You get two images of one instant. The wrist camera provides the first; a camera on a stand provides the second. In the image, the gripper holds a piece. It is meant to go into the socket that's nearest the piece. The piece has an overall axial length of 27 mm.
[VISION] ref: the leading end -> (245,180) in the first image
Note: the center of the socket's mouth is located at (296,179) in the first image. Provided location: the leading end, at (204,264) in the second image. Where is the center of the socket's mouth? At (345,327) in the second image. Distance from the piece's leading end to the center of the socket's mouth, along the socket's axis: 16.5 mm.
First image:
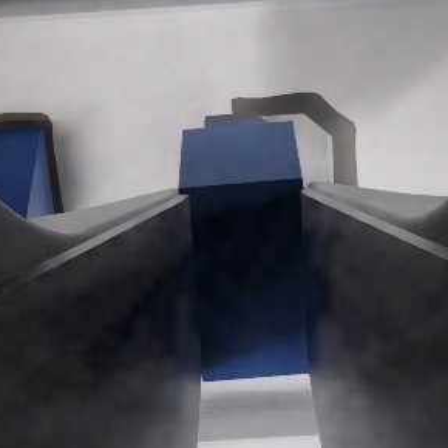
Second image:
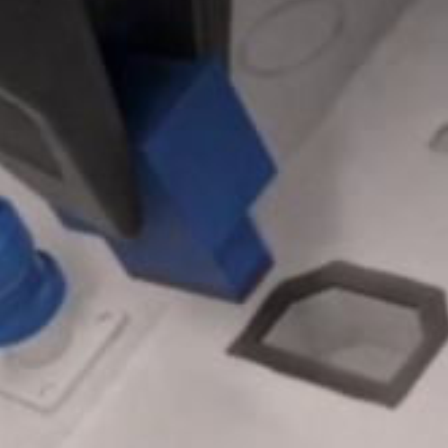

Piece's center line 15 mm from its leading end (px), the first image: (248,233)
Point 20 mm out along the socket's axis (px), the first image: (304,249)
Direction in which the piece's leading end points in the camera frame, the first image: [-0.01, -0.38, 0.93]
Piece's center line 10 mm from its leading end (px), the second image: (167,203)
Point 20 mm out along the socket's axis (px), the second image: (284,212)
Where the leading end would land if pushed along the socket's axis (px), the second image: (258,353)
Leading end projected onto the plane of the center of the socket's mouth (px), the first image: (243,128)
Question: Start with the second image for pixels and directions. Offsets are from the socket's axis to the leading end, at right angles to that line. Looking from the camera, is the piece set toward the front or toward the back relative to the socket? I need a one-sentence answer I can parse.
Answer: It is set toward the back.
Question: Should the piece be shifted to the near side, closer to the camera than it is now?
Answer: Yes
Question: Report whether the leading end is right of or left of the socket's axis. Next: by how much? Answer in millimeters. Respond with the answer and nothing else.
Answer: 9.5 mm left
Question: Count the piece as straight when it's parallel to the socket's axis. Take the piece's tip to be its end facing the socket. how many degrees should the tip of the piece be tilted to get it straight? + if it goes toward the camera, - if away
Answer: -2°
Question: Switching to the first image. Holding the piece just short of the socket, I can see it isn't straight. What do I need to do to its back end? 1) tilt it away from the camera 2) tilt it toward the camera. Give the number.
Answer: 1
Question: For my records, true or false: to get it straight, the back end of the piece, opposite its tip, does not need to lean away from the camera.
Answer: False
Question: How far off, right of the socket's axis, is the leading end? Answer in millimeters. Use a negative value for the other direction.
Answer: -6.3
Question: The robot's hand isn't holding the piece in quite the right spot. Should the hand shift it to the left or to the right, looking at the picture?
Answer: It should shift it to the right.
